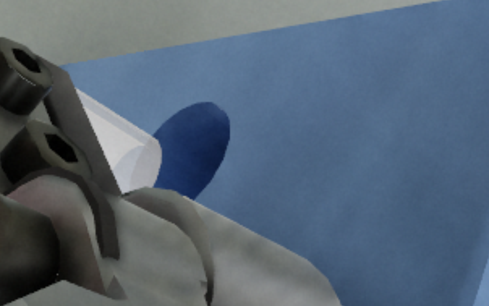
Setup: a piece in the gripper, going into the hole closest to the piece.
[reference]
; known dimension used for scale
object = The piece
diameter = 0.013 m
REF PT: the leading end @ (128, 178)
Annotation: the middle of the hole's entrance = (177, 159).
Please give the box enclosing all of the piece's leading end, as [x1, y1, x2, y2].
[96, 136, 161, 222]
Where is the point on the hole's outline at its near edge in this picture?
(210, 181)
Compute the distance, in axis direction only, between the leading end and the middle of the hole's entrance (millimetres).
2.1 mm
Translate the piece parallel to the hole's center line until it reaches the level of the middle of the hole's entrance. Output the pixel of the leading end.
(139, 186)
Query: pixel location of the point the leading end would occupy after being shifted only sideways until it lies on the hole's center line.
(165, 150)
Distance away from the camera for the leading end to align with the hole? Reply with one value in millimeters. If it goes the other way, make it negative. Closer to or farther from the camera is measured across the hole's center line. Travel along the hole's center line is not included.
-3.5
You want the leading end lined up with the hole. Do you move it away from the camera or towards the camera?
Towards
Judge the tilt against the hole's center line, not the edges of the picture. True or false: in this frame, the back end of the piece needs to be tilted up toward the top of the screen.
True
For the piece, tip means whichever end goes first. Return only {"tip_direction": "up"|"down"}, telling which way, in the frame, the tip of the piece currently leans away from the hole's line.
{"tip_direction": "up"}
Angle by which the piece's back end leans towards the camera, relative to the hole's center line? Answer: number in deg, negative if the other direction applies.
-1
